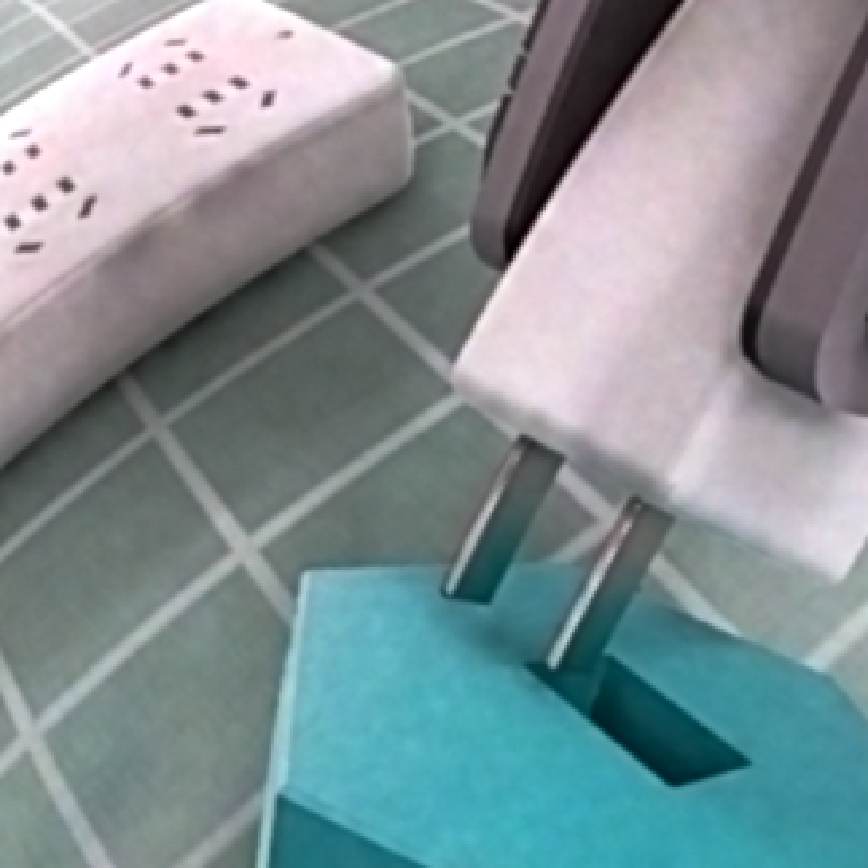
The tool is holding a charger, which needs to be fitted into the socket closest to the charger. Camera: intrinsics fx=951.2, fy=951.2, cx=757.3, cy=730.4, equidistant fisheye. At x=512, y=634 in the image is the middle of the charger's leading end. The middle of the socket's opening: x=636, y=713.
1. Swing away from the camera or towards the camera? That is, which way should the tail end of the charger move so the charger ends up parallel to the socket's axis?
towards

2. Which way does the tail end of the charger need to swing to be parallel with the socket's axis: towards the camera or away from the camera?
towards

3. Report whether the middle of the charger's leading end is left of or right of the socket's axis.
left

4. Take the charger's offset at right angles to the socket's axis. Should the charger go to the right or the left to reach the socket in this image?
The right

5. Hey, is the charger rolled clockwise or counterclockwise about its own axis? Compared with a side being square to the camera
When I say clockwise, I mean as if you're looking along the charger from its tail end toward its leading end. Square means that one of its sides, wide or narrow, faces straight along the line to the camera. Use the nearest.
clockwise

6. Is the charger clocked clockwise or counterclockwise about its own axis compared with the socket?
counterclockwise

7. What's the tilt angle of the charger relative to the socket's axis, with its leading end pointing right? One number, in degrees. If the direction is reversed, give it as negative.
-8

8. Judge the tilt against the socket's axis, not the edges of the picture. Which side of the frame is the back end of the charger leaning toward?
Right

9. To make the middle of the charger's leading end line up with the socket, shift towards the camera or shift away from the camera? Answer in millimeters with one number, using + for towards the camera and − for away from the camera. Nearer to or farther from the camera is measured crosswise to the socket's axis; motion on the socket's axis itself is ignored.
2

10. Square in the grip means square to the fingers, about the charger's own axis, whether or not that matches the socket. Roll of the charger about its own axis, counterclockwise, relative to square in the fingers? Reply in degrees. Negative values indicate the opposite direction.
7

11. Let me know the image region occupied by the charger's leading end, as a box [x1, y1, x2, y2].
[435, 592, 591, 678]

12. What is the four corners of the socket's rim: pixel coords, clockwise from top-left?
x=519, y=663, x=608, y=652, x=755, y=764, x=671, y=789

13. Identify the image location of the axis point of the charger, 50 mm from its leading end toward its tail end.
x=801, y=132

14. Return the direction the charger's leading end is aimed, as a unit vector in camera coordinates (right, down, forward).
[-0.49, 0.85, 0.18]

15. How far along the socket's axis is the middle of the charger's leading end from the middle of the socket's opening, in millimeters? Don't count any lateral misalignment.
2 mm

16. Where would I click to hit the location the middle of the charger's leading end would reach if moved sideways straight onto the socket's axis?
x=644, y=692

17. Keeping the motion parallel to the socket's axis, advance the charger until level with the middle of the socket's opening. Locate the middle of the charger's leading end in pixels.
x=505, y=656

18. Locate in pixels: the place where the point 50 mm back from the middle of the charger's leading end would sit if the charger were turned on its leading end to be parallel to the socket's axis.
x=731, y=60
